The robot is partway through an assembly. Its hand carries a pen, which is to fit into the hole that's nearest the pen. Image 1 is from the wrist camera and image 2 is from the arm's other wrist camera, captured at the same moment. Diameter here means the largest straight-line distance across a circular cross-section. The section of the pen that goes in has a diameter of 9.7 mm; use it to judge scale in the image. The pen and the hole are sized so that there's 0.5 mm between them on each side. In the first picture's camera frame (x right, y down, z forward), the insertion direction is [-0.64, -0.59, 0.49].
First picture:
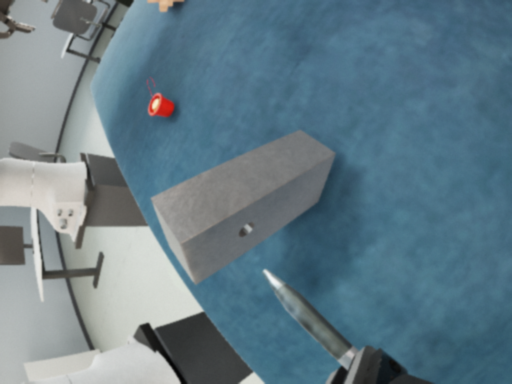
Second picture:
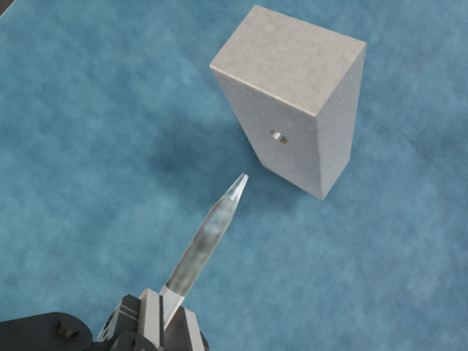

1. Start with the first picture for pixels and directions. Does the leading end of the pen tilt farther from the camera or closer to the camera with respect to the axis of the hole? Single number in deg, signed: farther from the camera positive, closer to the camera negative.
+5.5

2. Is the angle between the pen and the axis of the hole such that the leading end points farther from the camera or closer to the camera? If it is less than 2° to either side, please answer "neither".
Farther

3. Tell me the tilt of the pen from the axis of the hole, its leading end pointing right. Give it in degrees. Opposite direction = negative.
0.0

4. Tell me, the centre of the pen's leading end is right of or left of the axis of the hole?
Left

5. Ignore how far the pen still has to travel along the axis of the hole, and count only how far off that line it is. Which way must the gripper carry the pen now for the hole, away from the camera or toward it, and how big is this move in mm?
Away from the camera, 4.3 mm.

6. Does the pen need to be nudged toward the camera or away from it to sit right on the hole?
Away from it
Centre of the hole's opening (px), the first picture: (246, 229)
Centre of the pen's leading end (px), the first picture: (264, 270)
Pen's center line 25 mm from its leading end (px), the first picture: (299, 308)
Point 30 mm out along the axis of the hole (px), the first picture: (284, 269)
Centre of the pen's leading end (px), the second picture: (245, 175)
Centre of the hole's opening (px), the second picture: (278, 137)
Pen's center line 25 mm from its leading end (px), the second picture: (214, 225)
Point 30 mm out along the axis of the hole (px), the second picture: (241, 190)
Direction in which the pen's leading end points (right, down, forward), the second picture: [0.51, -0.84, 0.19]
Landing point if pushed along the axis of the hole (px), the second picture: (277, 129)
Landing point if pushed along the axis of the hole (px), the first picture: (233, 236)
